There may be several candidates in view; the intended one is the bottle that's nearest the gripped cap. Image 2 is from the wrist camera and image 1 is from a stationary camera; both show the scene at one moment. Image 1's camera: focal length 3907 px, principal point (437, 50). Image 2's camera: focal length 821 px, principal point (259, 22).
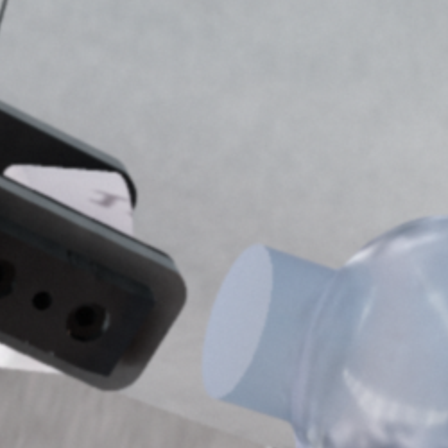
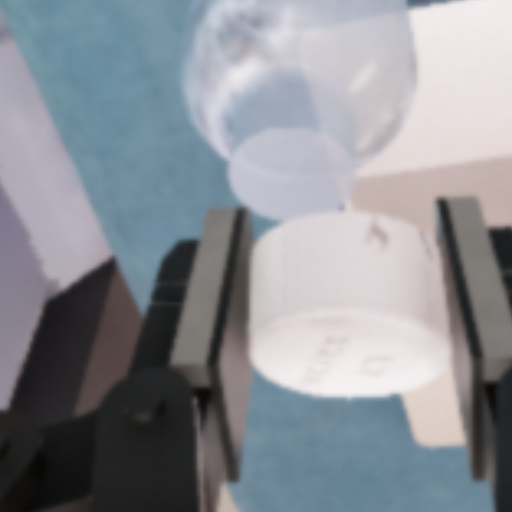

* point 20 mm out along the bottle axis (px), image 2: (287, 252)
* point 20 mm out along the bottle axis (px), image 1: (124, 286)
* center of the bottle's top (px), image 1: (236, 320)
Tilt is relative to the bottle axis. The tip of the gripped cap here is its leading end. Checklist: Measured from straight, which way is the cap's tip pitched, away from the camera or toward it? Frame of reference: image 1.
The tip is pitched 4° toward the camera.
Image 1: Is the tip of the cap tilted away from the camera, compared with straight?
No
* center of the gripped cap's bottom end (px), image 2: (345, 260)
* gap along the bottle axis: 27 mm
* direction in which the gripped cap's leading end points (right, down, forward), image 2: [0.04, -0.71, 0.70]
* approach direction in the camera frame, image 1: [0.88, 0.30, 0.37]
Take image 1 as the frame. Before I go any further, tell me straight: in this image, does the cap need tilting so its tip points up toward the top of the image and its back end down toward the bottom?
No
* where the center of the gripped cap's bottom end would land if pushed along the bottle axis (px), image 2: (343, 155)
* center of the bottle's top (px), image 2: (291, 176)
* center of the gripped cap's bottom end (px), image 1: (109, 274)
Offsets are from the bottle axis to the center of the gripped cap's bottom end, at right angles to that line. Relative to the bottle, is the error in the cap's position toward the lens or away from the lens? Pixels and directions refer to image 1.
Toward the lens
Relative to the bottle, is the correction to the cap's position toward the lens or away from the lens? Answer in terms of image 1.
Away from the lens
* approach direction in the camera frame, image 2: [0.07, -0.53, 0.84]
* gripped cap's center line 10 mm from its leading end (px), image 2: (347, 317)
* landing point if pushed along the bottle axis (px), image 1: (262, 321)
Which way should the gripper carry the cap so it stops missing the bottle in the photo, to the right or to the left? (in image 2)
It should carry it to the left.
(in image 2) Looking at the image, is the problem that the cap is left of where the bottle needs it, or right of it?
It's right of it.
